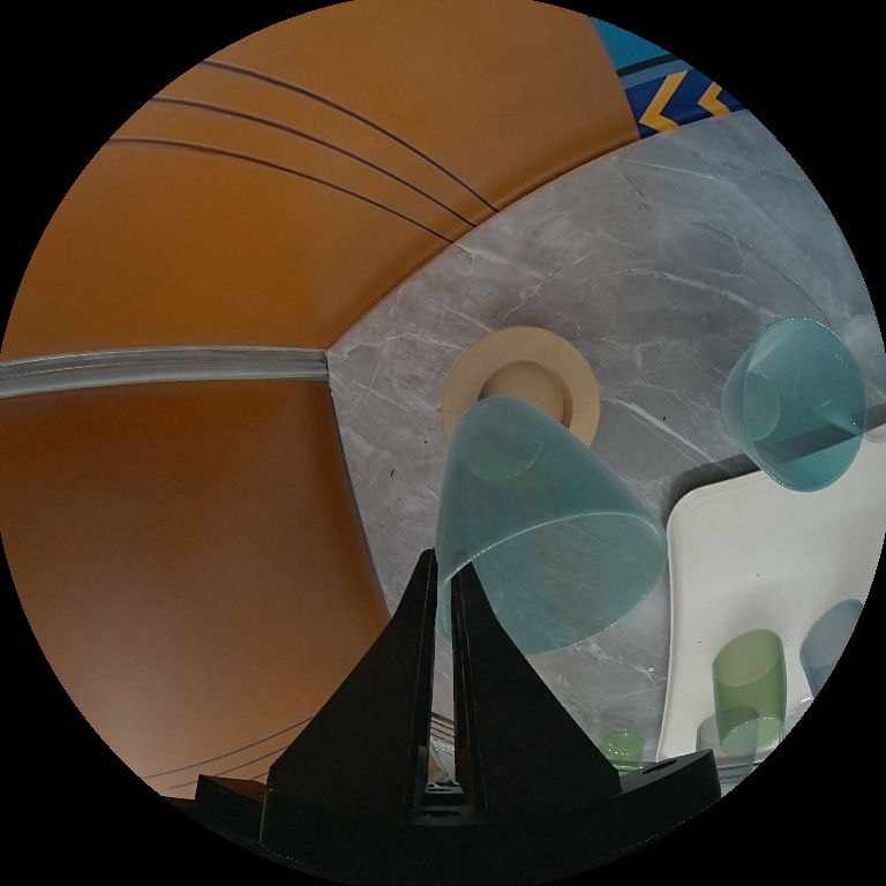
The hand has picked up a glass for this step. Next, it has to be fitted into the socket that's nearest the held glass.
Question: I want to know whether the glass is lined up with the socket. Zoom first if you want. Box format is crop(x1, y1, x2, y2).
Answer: crop(320, 300, 700, 680)
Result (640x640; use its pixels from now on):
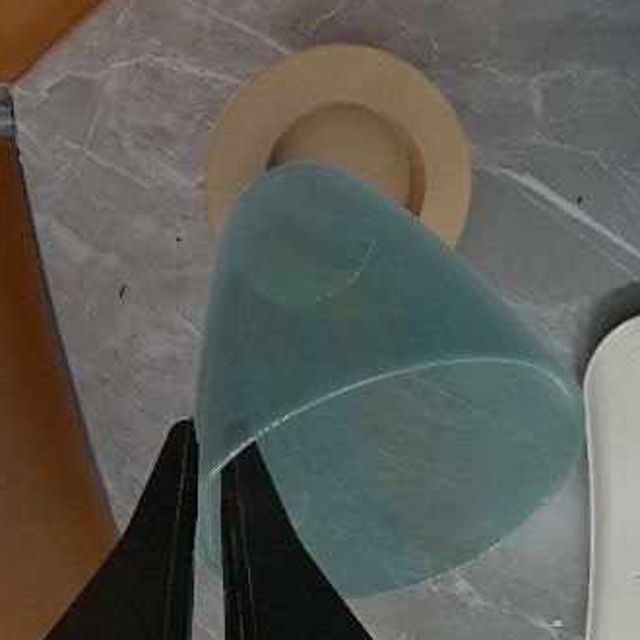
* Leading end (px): [301, 234]
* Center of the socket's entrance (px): [348, 187]
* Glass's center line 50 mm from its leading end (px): [332, 316]
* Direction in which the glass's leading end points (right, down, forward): [-0.02, -0.46, 0.89]
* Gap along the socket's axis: 10 mm
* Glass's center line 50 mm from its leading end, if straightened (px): [337, 278]

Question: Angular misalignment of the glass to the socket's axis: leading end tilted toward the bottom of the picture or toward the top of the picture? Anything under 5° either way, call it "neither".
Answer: Up

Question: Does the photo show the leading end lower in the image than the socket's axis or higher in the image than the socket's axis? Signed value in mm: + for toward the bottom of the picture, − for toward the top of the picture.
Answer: 16

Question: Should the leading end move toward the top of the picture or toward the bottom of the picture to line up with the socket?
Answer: Up

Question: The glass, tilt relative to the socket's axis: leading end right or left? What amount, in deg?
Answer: 0°
